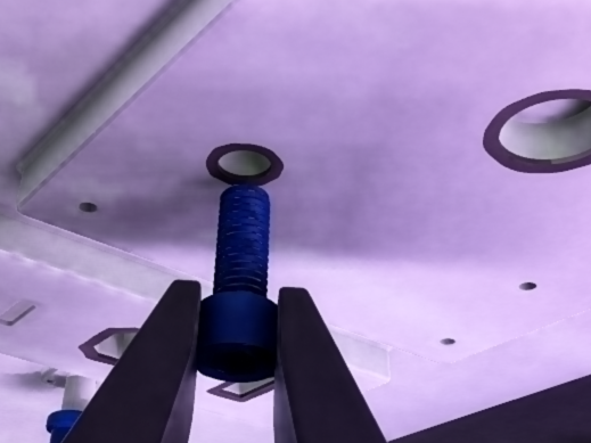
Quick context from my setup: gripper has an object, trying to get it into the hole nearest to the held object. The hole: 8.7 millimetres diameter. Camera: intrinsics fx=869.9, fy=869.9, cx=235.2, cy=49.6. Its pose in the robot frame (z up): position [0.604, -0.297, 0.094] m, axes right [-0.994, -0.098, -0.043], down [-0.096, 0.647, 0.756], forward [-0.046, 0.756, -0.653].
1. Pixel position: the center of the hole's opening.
(244, 165)

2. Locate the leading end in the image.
(245, 198)

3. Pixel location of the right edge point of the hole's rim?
(271, 166)

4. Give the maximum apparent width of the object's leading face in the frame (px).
51 px

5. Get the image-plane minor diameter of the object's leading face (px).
29 px

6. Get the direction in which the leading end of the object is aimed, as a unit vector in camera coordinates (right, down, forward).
[0.06, -0.71, 0.70]

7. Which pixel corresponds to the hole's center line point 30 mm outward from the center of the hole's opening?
(236, 343)

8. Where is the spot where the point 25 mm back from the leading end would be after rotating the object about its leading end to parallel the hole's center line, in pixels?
(239, 348)

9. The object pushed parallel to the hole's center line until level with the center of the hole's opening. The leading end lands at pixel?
(246, 176)

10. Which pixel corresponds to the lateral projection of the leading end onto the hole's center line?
(243, 188)

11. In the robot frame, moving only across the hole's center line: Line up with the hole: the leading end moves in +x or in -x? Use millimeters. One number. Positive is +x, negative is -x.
1

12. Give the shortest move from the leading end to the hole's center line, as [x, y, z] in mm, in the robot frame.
[0.6, -3.2, 0.0]

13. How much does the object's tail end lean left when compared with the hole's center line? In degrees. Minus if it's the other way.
1

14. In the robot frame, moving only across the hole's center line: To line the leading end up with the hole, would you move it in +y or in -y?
-y

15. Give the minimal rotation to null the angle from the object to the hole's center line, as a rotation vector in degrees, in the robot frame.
[-4, -1, 0]

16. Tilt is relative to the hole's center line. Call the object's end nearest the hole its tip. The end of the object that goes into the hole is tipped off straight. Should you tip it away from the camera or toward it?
toward

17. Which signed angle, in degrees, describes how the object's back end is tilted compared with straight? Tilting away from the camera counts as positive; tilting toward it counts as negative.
-4°

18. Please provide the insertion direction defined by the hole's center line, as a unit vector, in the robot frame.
[0.00, 0.00, -1.00]

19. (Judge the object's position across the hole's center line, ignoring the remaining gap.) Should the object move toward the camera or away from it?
toward

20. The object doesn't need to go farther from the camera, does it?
No, it doesn't.
